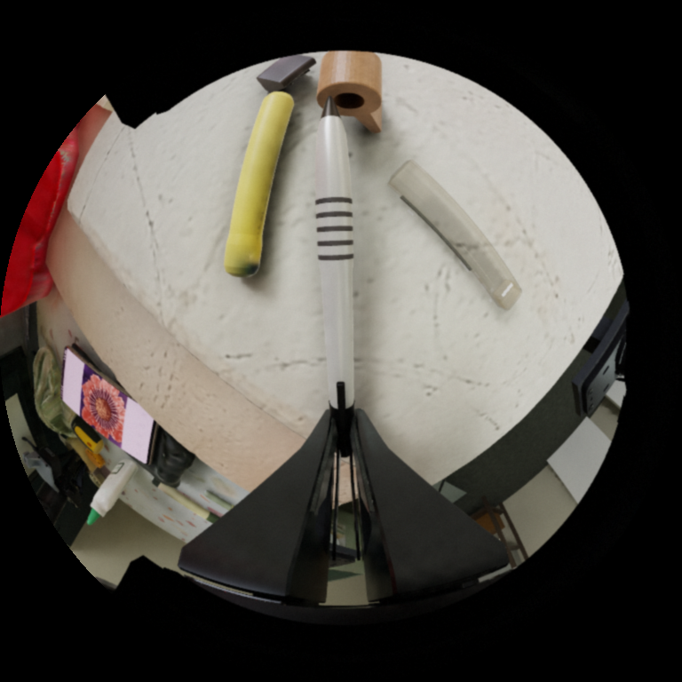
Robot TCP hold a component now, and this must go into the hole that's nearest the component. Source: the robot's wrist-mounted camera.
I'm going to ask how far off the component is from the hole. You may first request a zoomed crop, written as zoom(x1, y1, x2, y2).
zoom(260, 50, 380, 170)
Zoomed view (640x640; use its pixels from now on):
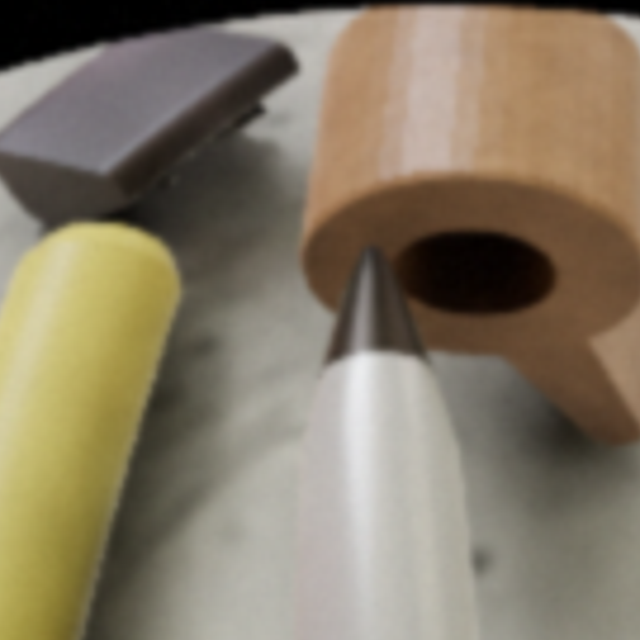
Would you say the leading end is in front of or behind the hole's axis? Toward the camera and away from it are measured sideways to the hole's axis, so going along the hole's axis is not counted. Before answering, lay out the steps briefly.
Leading end at (371, 246), hole at (474, 274)
Gap along the axis ≈ 1.6 mm
Pushed straight in, it lands at (373, 227)
Its miss has a component of 41.4 px toward the viewer
Scale that way ≈ 9.09 px/mm
Offset = 41.4 / 9.09 = 4.6 mm
=> in front
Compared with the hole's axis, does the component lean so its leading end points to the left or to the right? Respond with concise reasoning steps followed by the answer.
Leading end at (371, 246)
20 mm back along its center line: (381, 527)
If it were straight, that would be at (347, 516)
The difference has a component of 34.4 px to the right
At about 19.1 px/mm, that's 34.4 / 19.1 = 1.8 mm
Its tail end leans asin(1.8 / 20) = 5° that way, so its leading end points to the left
=> left
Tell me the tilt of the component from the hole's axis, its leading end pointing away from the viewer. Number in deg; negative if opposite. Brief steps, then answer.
If it were straight, the component would be seen about 51° from end-on
It's seen about 56° from end-on
Its tail end leans 56 - 51 = 5° away from the viewer, so its leading end points toward the viewer
=> -5
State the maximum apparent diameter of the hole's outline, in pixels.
165
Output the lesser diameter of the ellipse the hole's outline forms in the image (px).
85
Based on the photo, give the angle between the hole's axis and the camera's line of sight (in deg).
52
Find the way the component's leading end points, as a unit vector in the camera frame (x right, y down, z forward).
[-0.03, -0.90, -0.43]
